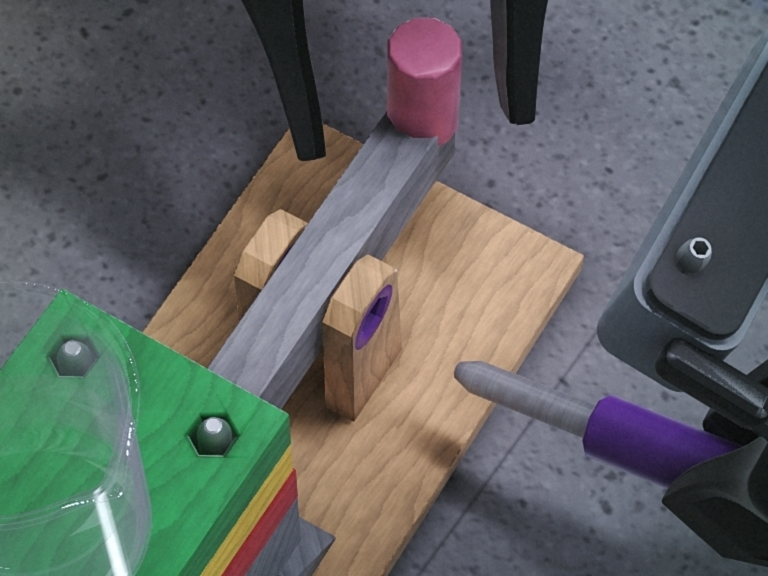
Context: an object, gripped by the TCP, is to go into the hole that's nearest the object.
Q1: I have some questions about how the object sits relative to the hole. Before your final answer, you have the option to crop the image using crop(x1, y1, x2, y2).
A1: crop(310, 170, 620, 480)
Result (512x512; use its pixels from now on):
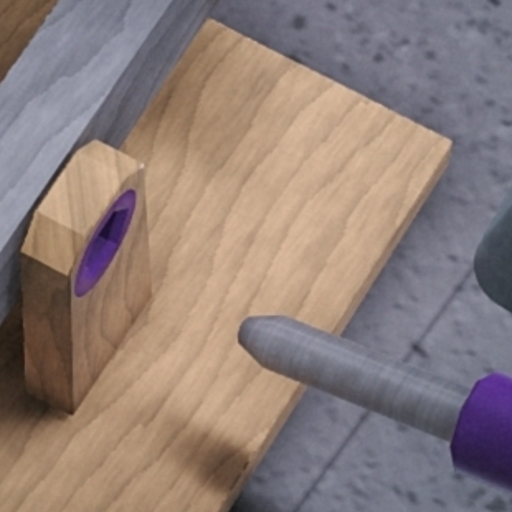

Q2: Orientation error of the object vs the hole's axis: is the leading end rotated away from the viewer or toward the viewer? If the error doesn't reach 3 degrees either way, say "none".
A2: Away

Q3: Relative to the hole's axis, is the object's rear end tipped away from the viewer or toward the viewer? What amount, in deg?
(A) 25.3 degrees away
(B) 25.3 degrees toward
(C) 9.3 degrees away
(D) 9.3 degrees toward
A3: D

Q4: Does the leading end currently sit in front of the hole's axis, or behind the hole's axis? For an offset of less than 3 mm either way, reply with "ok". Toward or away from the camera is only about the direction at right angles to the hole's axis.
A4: Behind

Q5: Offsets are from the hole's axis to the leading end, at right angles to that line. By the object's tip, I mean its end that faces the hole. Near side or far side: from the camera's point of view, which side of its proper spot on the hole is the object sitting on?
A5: Far side

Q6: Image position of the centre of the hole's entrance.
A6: [104, 242]

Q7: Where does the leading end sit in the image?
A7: [243, 329]

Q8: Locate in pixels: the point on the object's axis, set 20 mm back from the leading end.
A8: [368, 379]

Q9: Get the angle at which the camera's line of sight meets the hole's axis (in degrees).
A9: 76.2

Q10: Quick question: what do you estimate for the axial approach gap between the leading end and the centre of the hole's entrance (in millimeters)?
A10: 22

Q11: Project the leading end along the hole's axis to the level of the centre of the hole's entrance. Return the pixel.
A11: [110, 259]

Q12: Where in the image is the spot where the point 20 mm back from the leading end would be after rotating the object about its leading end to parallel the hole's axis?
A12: [367, 395]

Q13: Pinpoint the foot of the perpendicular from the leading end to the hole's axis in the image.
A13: [238, 313]
